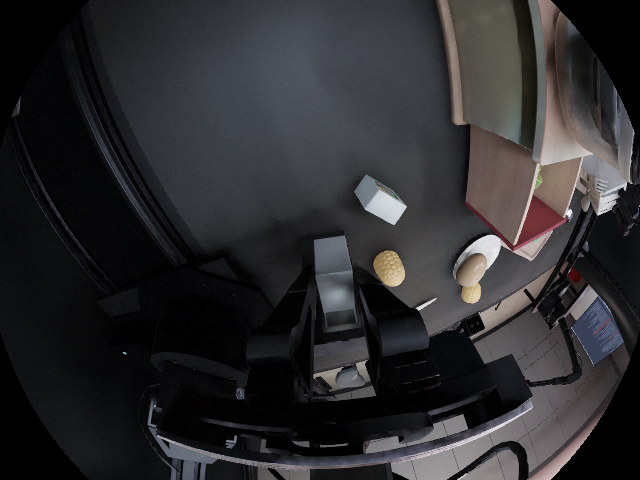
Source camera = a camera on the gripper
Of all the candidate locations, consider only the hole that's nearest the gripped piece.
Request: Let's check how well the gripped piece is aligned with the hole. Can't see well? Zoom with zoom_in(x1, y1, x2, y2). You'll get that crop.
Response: zoom_in(280, 240, 390, 350)
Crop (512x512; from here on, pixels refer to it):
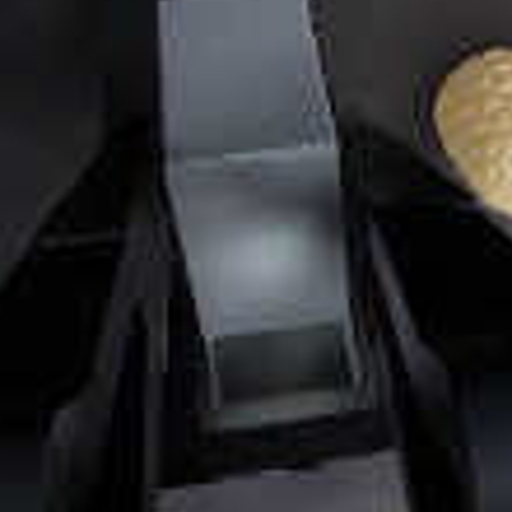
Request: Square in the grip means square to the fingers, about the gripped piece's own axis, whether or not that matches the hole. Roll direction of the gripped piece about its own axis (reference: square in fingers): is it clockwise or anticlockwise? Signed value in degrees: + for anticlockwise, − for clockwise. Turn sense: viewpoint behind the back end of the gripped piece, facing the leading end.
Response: 1
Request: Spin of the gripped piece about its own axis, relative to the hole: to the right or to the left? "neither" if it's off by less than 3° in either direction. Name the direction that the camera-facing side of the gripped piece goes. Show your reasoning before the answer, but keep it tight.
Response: Across its leading end, its midline runs from (197, 250) to (332, 232)
Matched to the hole, that would run from (197, 252) to (331, 230)
So it's rolled about 1° to the left
Final answer: neither
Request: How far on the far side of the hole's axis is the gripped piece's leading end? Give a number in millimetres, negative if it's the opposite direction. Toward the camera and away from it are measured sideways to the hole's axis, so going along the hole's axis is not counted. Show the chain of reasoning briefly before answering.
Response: Leading end at (264, 241), hole at (273, 300)
Gap along the axis ≈ 13.7 mm
Pushed straight in, it lands at (271, 293)
Its miss has a component of 7.7 px further from the camera
Scale that way ≈ 4.98 px/mm
Offset = 7.7 / 4.98 = 1.5 mm
Final answer: 1.5
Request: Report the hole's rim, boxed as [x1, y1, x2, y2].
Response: [193, 205, 364, 406]
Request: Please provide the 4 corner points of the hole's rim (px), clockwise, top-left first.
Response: (193, 226), (326, 205), (364, 383), (212, 406)
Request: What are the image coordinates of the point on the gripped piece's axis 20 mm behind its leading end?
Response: (251, 150)
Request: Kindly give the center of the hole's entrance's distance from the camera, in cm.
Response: 17.4 cm
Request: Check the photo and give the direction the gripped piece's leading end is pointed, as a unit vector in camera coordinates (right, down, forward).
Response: [0.14, 0.79, 0.59]
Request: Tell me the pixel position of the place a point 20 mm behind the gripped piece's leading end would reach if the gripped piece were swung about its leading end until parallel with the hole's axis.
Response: (252, 153)
